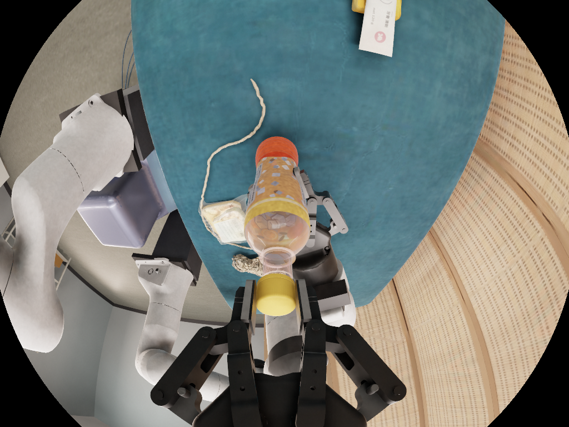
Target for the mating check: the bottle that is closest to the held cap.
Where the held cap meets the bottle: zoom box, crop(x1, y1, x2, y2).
crop(220, 220, 320, 320)
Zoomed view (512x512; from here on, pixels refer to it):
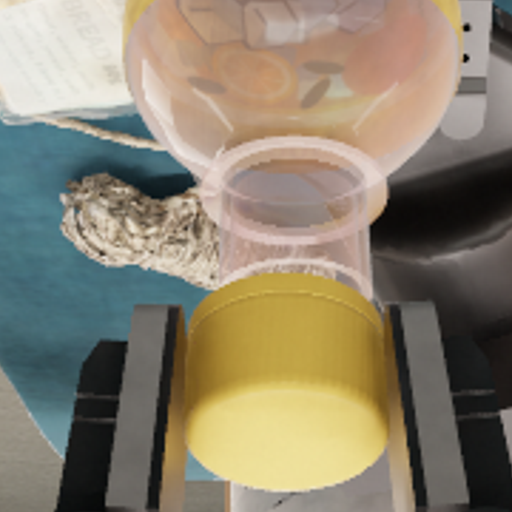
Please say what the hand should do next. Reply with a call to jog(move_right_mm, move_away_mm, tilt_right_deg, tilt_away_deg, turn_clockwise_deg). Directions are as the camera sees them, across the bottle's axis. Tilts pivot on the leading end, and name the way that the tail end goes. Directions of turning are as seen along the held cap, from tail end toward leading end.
jog(1.7, 2.6, 1, 14, 0)
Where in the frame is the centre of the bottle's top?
(295, 296)
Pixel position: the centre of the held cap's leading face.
(285, 337)
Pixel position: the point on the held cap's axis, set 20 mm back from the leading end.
(286, 442)
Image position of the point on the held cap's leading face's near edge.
(284, 271)
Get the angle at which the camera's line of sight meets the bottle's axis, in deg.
62 deg
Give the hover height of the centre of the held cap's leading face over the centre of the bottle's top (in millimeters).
8.7 mm
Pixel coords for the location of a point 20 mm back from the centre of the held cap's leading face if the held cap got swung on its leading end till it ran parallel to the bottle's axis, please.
(288, 456)
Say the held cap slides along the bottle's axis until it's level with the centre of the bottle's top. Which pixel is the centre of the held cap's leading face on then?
(284, 289)
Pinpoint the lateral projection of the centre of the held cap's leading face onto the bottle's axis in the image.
(296, 344)
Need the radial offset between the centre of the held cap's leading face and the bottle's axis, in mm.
3.1 mm
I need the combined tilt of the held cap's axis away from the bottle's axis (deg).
14 deg
